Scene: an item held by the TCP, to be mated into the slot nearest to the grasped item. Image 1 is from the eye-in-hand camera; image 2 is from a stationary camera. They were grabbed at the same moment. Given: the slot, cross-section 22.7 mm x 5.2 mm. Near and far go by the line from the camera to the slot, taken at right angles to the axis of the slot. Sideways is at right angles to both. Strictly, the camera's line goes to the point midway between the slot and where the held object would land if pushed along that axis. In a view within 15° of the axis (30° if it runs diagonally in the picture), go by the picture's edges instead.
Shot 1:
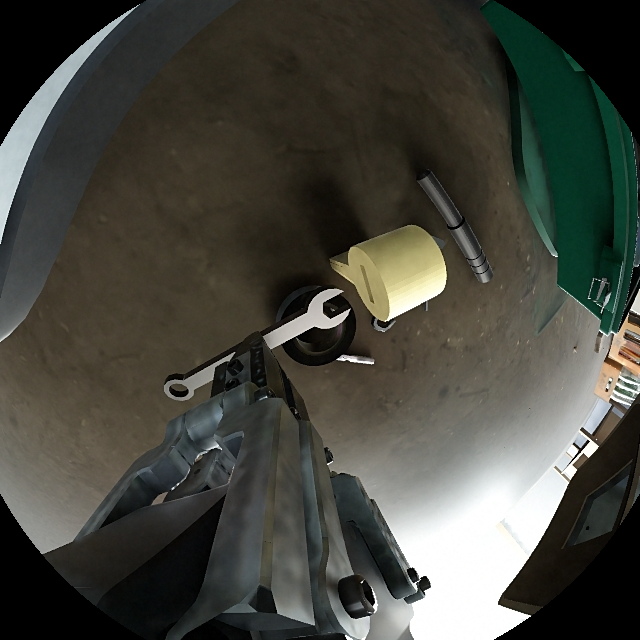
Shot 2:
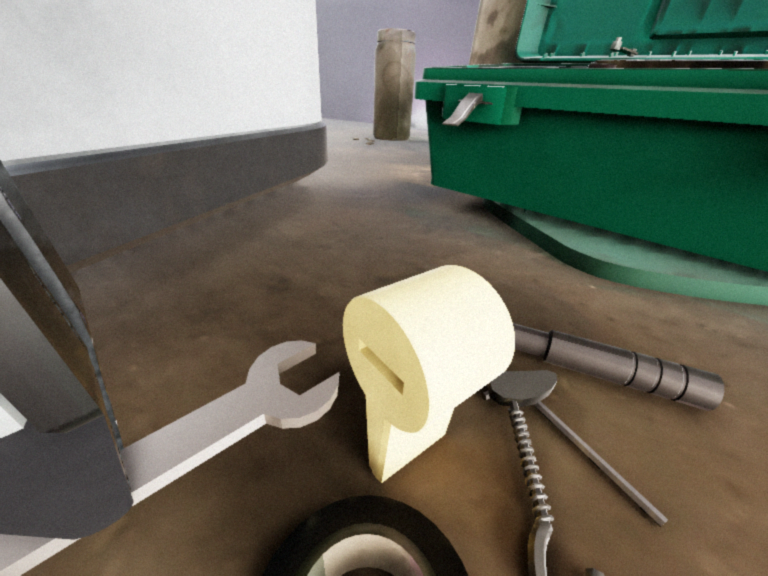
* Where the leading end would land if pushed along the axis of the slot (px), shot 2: (375, 339)
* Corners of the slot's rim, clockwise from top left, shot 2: (358, 337), (404, 382), (402, 395), (358, 350)
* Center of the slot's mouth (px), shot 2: (379, 364)
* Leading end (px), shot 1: (345, 297)
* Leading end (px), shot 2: (327, 362)

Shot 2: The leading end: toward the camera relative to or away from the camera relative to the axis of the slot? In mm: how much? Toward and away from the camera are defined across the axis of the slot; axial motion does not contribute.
Toward, 5 mm

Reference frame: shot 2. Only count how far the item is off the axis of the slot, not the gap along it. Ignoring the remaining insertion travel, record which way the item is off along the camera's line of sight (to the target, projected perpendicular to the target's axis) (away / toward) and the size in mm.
Toward, 5 mm

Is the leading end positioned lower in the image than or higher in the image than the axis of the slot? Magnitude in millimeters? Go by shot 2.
Higher, 7 mm

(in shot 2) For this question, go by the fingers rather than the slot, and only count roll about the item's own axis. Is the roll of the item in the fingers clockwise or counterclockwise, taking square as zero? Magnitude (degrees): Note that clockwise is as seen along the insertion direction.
Clockwise, 10 degrees
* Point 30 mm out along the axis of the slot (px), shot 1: (316, 307)
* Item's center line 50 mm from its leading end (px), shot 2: (88, 499)
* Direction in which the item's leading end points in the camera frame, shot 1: [0.88, -0.47, 0.03]

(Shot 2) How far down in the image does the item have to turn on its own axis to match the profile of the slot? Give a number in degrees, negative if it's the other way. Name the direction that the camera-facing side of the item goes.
-11

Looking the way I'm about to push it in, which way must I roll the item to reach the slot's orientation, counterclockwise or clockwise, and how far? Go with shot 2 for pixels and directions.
Counterclockwise, 11°.
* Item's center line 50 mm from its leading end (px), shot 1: (254, 346)

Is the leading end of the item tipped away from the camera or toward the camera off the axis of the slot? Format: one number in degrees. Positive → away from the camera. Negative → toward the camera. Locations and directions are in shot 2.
1

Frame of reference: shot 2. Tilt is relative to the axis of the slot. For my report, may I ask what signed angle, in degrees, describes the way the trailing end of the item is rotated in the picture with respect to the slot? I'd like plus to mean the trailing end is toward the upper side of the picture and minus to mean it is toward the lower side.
-5°
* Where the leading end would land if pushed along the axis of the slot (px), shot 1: (373, 285)
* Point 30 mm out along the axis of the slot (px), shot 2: (283, 414)
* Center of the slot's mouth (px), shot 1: (367, 284)
